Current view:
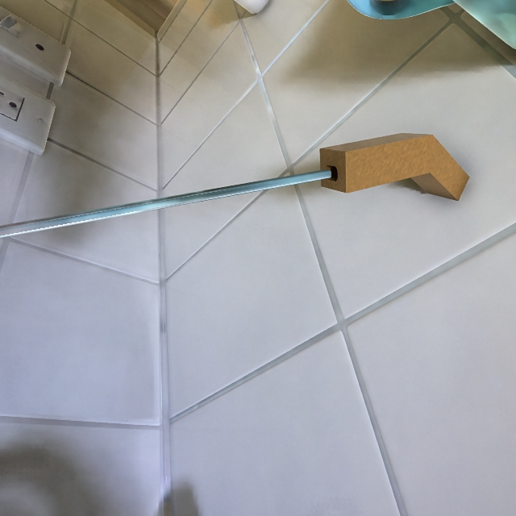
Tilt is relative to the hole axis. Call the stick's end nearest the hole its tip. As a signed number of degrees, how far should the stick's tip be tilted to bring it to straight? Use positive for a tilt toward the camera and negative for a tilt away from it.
-3°
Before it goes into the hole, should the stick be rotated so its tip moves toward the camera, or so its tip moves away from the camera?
It should be rotated so its tip moves away from the camera.
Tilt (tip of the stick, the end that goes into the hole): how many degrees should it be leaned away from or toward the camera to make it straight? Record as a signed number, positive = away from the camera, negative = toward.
3°
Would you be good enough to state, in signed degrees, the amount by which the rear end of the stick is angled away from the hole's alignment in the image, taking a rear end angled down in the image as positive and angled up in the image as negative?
-2°
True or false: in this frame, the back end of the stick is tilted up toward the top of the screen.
True
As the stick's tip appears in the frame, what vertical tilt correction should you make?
Tip tilted up
